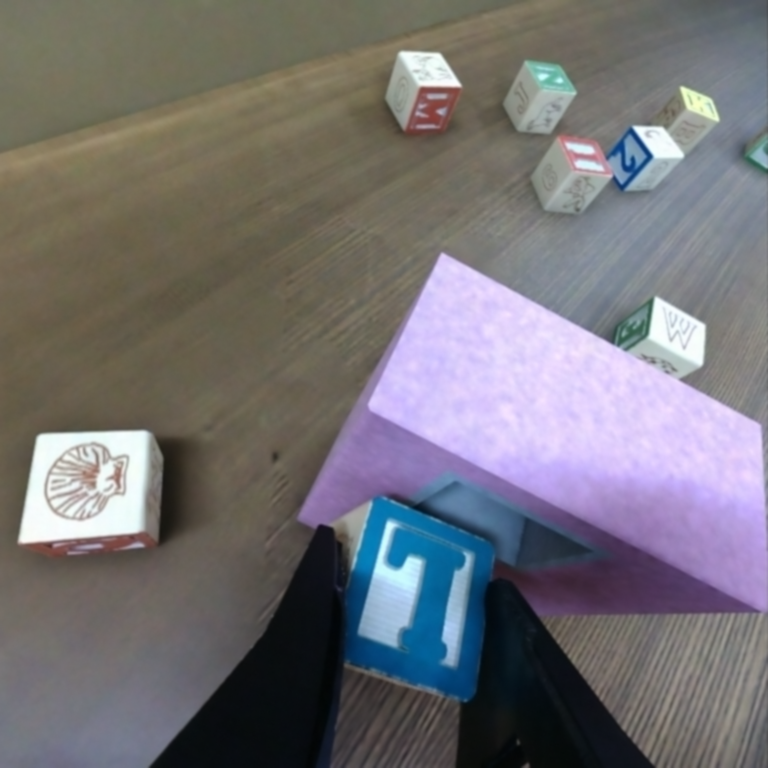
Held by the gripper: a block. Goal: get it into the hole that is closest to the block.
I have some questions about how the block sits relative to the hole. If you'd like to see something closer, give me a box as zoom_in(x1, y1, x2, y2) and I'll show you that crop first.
zoom_in(200, 290, 660, 750)
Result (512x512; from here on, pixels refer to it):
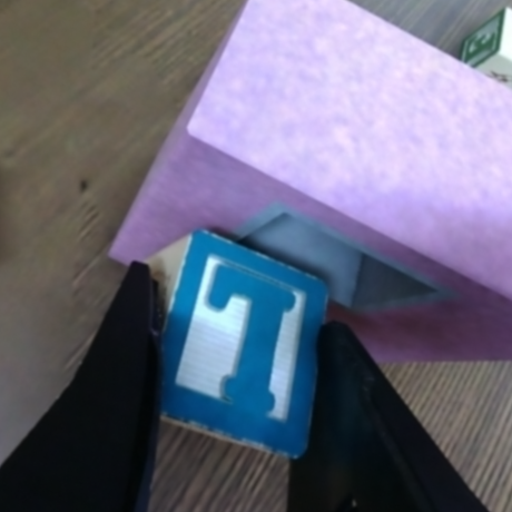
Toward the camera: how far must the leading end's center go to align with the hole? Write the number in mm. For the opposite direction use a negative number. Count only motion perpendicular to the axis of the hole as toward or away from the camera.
7.2
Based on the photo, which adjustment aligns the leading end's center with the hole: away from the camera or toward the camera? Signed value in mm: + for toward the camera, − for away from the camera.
7.2
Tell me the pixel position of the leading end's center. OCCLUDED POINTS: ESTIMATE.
(230, 266)
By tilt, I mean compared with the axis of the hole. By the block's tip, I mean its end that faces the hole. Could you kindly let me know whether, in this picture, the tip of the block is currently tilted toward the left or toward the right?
The tip is tilted toward the left.
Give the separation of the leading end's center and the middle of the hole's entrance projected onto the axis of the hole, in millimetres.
4.6 mm
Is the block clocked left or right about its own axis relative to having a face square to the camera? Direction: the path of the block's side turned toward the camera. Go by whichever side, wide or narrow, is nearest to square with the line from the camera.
Right
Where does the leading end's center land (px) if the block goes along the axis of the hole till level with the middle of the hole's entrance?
(237, 246)
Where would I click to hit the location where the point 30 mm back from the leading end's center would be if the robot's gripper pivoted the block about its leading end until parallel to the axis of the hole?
(174, 418)
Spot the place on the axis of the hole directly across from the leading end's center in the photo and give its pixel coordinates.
(315, 288)
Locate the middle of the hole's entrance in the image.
(321, 266)
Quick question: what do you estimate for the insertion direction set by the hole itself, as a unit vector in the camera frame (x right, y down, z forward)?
[0.37, -0.78, 0.51]
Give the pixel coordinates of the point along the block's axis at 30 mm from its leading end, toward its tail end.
(191, 425)
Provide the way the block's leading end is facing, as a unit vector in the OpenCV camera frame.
[0.26, -0.81, 0.53]
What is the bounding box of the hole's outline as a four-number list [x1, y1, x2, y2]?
[228, 211, 440, 308]
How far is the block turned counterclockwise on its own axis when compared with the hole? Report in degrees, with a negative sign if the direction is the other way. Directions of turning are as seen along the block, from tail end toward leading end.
-6.6
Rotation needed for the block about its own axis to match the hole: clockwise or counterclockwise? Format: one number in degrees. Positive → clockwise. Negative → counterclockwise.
-6.6
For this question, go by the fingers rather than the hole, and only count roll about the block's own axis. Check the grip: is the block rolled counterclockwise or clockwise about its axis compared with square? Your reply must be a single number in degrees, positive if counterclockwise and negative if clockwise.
-7.6
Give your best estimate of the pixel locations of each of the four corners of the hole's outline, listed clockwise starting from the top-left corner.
(228, 246), (284, 211), (440, 291), (350, 308)
